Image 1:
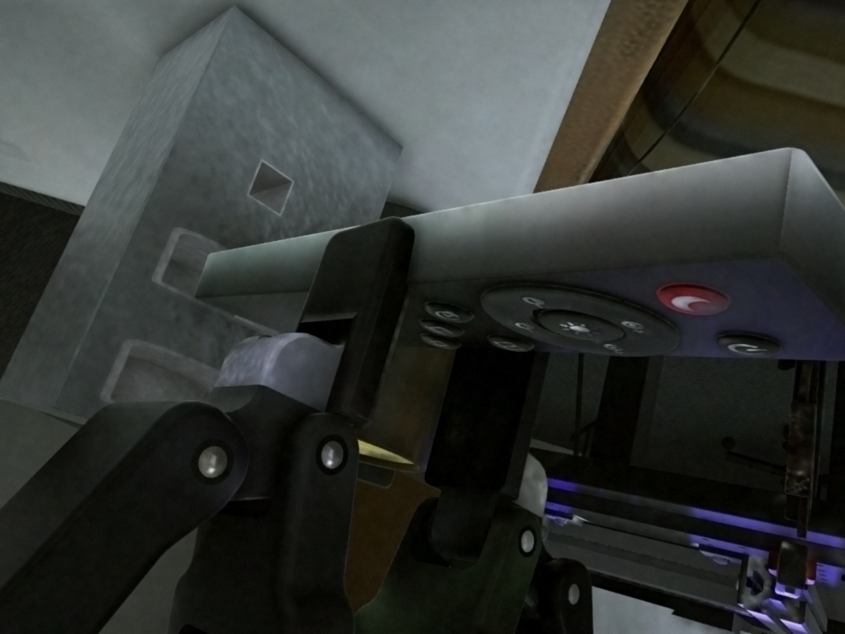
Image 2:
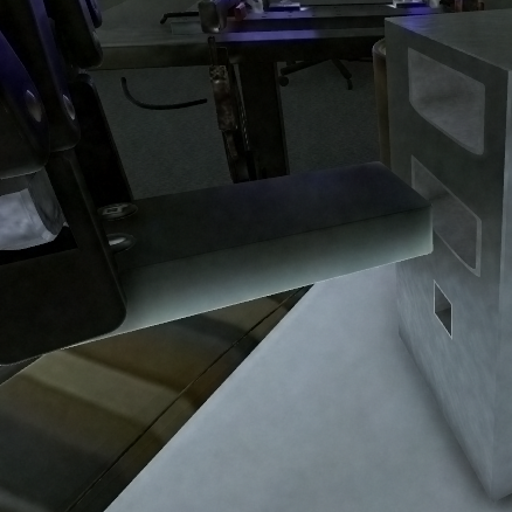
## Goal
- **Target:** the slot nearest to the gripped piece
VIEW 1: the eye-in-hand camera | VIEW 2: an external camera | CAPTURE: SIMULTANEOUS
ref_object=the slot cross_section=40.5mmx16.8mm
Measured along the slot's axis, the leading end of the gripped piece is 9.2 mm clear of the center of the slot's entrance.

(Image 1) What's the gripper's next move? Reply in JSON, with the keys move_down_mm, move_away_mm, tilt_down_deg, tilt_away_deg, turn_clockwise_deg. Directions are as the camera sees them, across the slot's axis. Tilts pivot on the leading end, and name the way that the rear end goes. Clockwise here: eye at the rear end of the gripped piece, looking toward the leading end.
{"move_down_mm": -4.6, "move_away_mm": -3.2, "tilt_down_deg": -1, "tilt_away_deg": 3, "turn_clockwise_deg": 4}
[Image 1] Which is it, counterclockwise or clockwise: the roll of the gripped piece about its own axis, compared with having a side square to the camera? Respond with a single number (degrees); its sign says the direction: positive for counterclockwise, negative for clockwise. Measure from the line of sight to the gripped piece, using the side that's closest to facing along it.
-24
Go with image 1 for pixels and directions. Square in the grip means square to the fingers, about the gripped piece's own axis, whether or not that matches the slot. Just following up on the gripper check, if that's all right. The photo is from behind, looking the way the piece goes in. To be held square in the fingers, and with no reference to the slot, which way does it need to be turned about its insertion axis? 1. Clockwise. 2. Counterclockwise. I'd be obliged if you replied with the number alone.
1
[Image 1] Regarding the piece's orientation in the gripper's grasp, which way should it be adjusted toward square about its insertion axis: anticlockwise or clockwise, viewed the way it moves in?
Clockwise
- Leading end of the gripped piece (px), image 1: (260, 298)
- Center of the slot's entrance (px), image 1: (232, 285)
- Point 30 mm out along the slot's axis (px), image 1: (289, 277)
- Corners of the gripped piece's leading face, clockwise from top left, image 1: (208, 247), (320, 297), (306, 343), (191, 298)
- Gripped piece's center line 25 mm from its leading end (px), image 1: (307, 295)
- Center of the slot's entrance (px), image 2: (442, 212)
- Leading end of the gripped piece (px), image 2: (405, 204)
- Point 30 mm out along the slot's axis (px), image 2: (338, 237)
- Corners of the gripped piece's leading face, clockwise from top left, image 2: (379, 160), (435, 205), (435, 258), (381, 204)
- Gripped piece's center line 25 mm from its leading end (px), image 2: (317, 222)
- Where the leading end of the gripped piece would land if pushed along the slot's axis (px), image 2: (434, 197)
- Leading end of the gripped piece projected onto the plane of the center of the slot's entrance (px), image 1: (244, 299)
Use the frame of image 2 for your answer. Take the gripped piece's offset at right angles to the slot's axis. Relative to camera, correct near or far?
Near
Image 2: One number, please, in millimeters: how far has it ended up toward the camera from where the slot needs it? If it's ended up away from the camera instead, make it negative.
-3.2 mm
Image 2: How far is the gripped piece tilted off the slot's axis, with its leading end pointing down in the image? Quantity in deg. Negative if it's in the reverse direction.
+1
